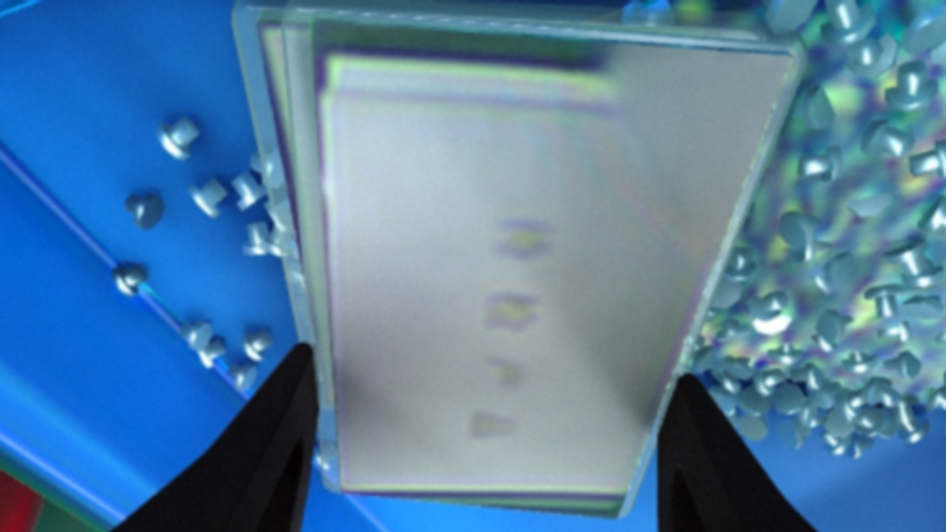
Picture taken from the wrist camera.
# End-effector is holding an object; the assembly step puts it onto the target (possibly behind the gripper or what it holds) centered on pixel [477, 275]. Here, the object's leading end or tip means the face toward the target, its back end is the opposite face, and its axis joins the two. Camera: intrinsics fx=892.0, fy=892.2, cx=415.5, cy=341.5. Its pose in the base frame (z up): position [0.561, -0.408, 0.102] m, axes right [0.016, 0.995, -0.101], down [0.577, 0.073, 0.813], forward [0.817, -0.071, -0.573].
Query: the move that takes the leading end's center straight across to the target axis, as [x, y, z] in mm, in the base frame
[-0.3, -3.9, 0.0]
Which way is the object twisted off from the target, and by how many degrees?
Clockwise, 2°
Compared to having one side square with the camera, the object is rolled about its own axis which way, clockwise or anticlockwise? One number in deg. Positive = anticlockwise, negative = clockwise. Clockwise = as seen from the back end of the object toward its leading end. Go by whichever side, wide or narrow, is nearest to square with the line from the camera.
-4
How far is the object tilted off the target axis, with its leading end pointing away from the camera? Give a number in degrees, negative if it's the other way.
+7
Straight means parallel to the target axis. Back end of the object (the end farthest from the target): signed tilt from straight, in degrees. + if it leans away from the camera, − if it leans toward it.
-7°
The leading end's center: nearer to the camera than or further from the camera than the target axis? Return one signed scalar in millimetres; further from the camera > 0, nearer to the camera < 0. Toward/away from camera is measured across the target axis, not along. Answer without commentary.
0
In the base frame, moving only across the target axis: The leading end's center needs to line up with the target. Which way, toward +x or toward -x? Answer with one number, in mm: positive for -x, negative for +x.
0
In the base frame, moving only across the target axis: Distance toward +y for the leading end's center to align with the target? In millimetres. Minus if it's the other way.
-4
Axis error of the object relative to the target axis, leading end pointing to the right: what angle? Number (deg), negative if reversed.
-1
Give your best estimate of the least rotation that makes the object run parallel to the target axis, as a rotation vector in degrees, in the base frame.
[1, 7, 0]
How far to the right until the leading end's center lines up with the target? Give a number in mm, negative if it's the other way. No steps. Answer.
-4
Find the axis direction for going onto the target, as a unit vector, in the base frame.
[0.00, 0.00, -1.00]
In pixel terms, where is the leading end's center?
[499, 320]
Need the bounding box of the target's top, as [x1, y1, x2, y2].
[222, 1, 779, 437]
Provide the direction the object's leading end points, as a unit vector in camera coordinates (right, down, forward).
[0.09, -0.74, 0.67]
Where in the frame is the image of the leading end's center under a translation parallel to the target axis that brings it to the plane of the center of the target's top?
[502, 277]
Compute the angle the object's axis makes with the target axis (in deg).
7°
